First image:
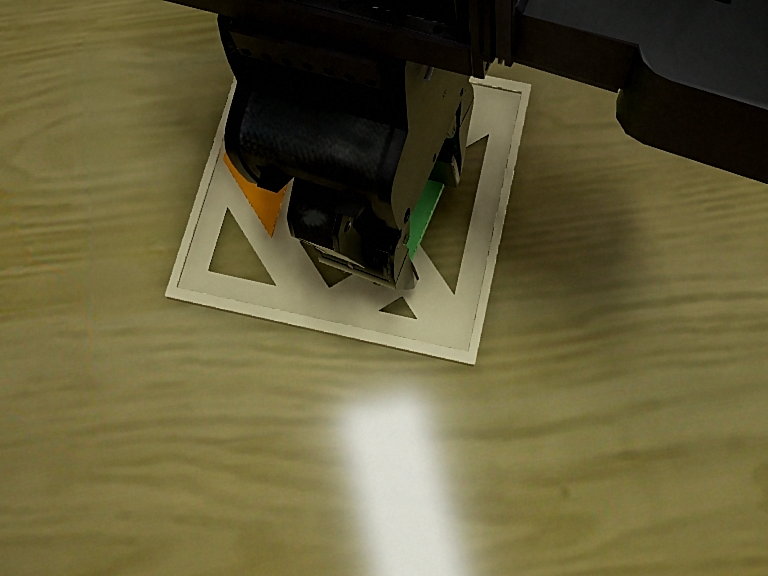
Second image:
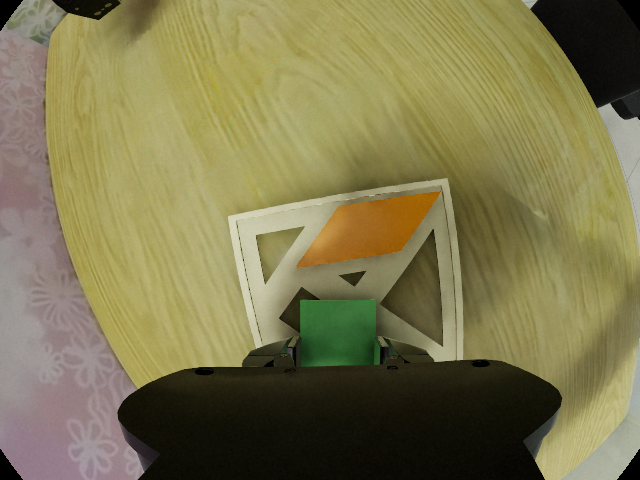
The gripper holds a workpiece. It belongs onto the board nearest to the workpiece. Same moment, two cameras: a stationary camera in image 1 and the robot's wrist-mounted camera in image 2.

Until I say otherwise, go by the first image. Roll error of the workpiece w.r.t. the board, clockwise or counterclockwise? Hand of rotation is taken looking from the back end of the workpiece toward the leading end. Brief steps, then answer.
Across its leading end, its midline runs from (333, 201) to (426, 229)
Matched to the board, that would run from (330, 208) to (428, 221)
So it's rolled about 9° clockwise
=> clockwise

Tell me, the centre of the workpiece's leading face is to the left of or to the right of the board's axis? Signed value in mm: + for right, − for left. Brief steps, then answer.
Leading end at (378, 215), board at (355, 187)
Gap along the axis ≈ 6.7 mm
Pushed straight on, it lands at (379, 221)
Its miss has a component of 22.0 px right
Scale that way ≈ 2.33 px/mm
Offset = 22.0 / 2.33 = 9.4 mm
=> 9.4

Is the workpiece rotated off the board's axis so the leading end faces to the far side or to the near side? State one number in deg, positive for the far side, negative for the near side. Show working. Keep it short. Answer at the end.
Leading end at (378, 215)
10 mm back along its center line: (374, 204)
If it were straight, that would be at (378, 205)
The difference has a component of 2.2 px to the far side
At about 2.26 px/mm, that's 2.2 / 2.26 = 1.0 mm
Its back end leans asin(1.0 / 10) = 6° that way, so its leading end points to the near side
=> -6

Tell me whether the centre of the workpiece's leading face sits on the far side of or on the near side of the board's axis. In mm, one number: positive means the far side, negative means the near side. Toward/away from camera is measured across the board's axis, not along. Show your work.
The first image: leading end at (378, 215), board at (355, 187)
The second image: leading end at (338, 336), board at (356, 307)
Let g be the gap along the axis, d the offset away from the first image's camera, and s the offset to the right in the first image
s ≈ 9.5 mm
In the first image it looks -12.3 mm out along the axis: 0.41 g + 0.91 d - 0.03 s = -12.3
In the second image it looks -13.5 mm across the axis (right is positive): 0.97 d + 0.24 s = -13.5
Solving: g = 6.8 mm, d = -16.3 mm
=> -16.3

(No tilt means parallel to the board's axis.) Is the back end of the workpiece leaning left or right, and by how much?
Left, 10°

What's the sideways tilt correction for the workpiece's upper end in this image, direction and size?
Right, 10°
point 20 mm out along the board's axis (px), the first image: (353, 167)
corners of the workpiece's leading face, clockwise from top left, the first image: (352, 160), (444, 185), (406, 274), (313, 245)
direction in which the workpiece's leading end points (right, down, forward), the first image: [0.18, 0.38, 0.91]
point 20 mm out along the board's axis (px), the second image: (358, 319)
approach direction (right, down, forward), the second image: [0.07, -0.06, 1.00]
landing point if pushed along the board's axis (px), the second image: (338, 332)
